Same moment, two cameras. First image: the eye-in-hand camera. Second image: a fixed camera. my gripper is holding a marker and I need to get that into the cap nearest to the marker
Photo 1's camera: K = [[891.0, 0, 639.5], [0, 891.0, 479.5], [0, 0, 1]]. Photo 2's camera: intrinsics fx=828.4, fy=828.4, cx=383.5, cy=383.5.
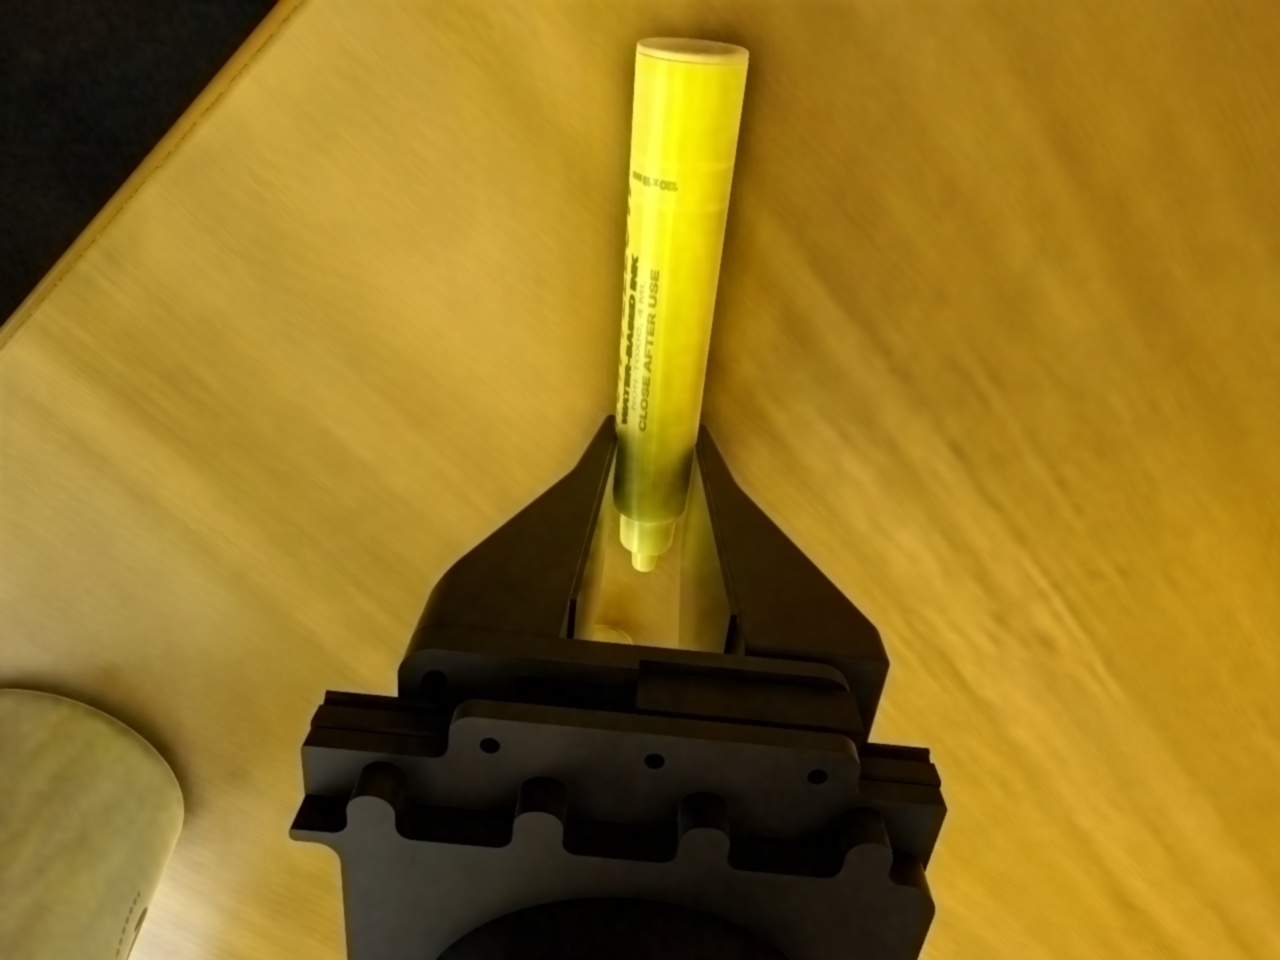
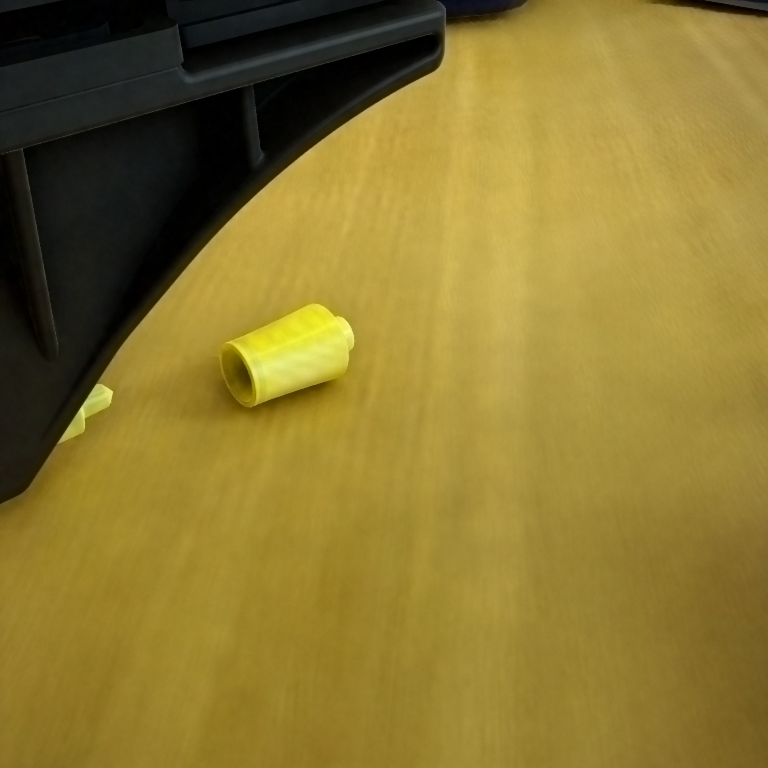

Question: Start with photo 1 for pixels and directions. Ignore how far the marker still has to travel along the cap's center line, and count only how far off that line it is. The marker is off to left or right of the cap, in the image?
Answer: Right
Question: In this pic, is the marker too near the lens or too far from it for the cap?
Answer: Too near
